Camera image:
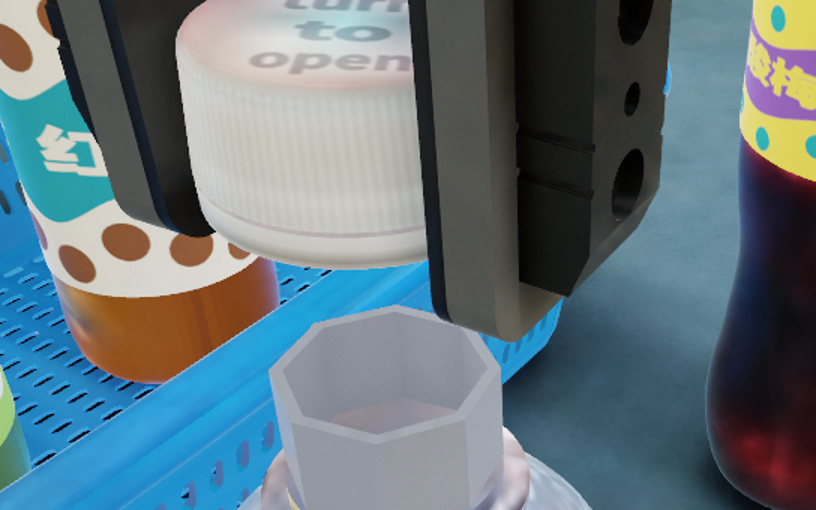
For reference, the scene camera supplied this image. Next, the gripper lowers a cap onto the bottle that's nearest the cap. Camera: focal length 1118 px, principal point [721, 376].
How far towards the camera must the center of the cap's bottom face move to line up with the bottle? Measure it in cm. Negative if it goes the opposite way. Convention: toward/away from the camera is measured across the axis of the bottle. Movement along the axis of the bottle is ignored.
-0.3
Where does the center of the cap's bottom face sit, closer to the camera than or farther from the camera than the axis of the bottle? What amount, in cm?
closer, 0.3 cm
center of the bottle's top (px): [386, 369]
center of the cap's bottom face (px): [369, 185]
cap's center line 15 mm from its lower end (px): [350, 39]
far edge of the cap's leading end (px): [362, 116]
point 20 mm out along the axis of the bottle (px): [369, 217]
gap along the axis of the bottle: 2.5 cm
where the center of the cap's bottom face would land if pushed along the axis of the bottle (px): [391, 383]
